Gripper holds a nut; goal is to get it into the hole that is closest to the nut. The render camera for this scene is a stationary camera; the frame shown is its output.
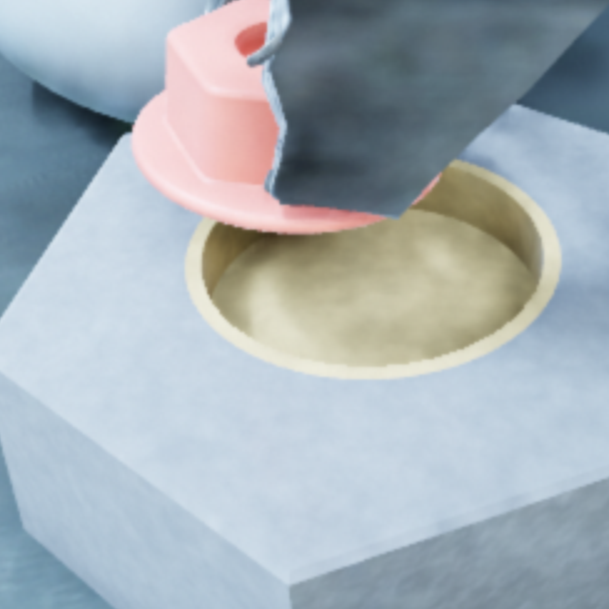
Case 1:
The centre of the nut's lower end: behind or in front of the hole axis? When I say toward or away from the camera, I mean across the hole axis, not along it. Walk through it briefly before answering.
Bottom at (288, 146), hole at (370, 247)
Gap along the axis ≈ 10.9 mm
Pushed straight in, it lands at (295, 227)
Its miss has a component of 24.8 px away from the viewer
Scale that way ≈ 5.23 px/mm
Offset = 24.8 / 5.23 = 4.7 mm
=> Behind
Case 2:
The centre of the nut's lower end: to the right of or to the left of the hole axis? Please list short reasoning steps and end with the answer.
Bottom at (288, 146), hole at (370, 247)
Gap along the axis ≈ 10.9 mm
Pushed straight in, it lands at (295, 227)
Its miss has a component of 73.6 px to the left
Scale that way ≈ 8.76 px/mm
Offset = 73.6 / 8.76 = 8.4 mm
=> Left
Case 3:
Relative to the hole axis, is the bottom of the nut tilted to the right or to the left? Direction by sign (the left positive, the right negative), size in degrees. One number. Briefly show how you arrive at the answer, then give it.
Bottom at (288, 146)
10 mm back along its center line: (293, 66)
If it were straight, that would be at (281, 67)
The difference has a component of 11.5 px to the right
At about 9.32 px/mm, that's 11.5 / 9.32 = 1.2 mm
Its rear end leans asin(1.2 / 10) = 7° that way, so its bottom points to the left
=> 7
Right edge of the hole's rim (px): (540, 235)
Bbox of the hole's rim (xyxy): [200, 156, 544, 365]
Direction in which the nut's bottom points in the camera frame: [-0.06, 0.89, 0.45]
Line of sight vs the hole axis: 53°
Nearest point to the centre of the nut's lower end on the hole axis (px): (366, 164)
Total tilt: 7°
